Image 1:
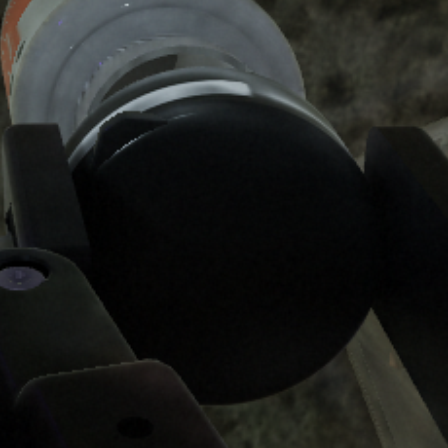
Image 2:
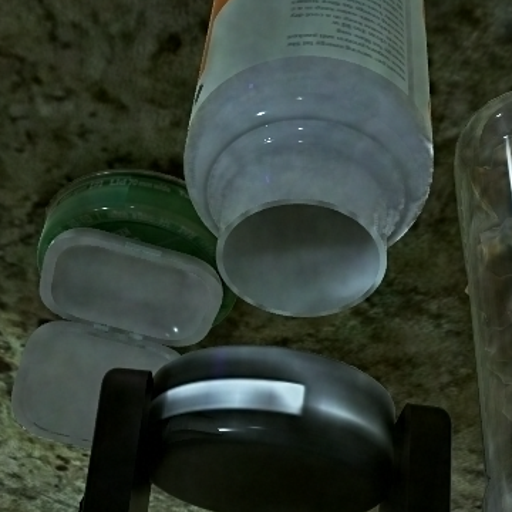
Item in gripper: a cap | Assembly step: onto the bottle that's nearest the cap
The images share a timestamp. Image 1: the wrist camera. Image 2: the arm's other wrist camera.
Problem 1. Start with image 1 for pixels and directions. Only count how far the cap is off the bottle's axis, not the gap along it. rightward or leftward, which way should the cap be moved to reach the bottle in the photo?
rightward

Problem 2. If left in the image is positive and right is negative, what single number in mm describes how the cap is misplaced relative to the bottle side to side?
+3 mm

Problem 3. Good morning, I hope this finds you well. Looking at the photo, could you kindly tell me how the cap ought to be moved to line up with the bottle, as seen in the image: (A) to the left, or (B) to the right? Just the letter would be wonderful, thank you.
B

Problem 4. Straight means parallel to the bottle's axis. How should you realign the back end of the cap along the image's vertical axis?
Tilt it up

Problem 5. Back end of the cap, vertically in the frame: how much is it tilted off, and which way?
9°, down

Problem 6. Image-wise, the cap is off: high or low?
Low

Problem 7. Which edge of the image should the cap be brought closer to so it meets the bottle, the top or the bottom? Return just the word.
top

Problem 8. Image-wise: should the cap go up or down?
Up
